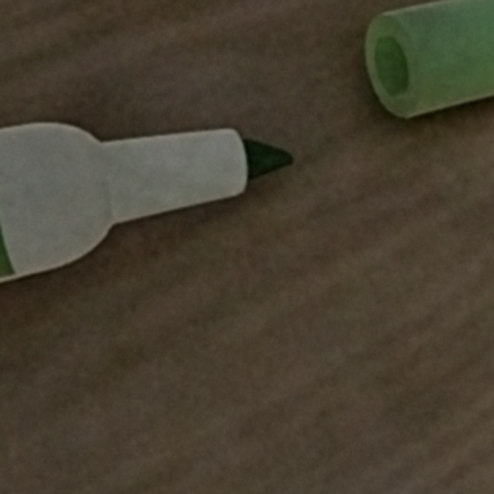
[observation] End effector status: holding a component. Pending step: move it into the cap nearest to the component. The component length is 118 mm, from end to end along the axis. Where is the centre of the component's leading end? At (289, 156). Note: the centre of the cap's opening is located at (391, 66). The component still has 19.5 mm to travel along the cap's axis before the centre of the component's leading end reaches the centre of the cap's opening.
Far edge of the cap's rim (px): (376, 71)
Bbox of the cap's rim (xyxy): [374, 34, 409, 97]
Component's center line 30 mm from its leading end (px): (48, 198)
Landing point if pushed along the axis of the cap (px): (418, 114)
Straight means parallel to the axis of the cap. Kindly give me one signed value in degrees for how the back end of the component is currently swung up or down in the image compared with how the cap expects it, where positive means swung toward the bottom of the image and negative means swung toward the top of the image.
-10°
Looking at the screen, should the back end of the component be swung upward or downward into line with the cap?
downward
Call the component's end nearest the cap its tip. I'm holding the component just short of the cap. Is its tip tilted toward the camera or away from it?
Away from the camera.
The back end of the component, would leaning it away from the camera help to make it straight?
Yes
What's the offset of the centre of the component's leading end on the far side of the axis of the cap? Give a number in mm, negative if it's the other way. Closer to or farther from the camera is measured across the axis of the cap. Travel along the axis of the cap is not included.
-3.9
